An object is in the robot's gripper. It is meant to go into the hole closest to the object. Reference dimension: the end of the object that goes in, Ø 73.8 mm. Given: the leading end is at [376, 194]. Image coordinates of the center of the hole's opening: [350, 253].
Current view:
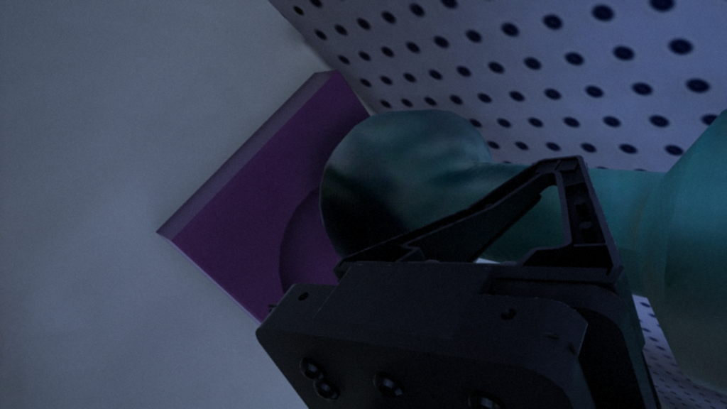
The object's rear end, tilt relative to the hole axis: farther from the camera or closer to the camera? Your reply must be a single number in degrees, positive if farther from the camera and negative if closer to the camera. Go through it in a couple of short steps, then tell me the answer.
If it were straight, the object would be seen about 38° from end-on
It's seen about 39° from end-on
Its rear end leans 39 - 38 = 1° farther from the camera, so its leading end points closer to the camera
Answer: 1
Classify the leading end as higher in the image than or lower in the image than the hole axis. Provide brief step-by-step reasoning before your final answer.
Leading end at [376, 194], hole at [350, 253]
Gap along the axis ≈ 12.1 mm
Pushed straight in, it lands at [361, 191]
Its miss has a component of 62.8 px up in the image
Scale that way ≈ 2.05 px/mm
Offset = 62.8 / 2.05 = 30.6 mm
Answer: higher
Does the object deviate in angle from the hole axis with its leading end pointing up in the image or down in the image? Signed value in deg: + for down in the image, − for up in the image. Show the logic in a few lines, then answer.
Leading end at [376, 194]
50 mm back along its center line: [455, 205]
If it were straight, that would be at [453, 208]
The difference has a component of 2.7 px up in the image
At about 2.53 px/mm, that's 2.7 / 2.53 = 1.1 mm
Its rear end leans asin(1.1 / 50) = 1° that way, so its leading end points down in the image
Answer: 1
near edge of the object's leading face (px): [320, 176]
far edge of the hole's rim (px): [407, 265]
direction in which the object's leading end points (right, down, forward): [-0.60, -0.11, 0.79]
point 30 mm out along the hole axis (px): [389, 266]
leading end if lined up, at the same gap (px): [365, 258]
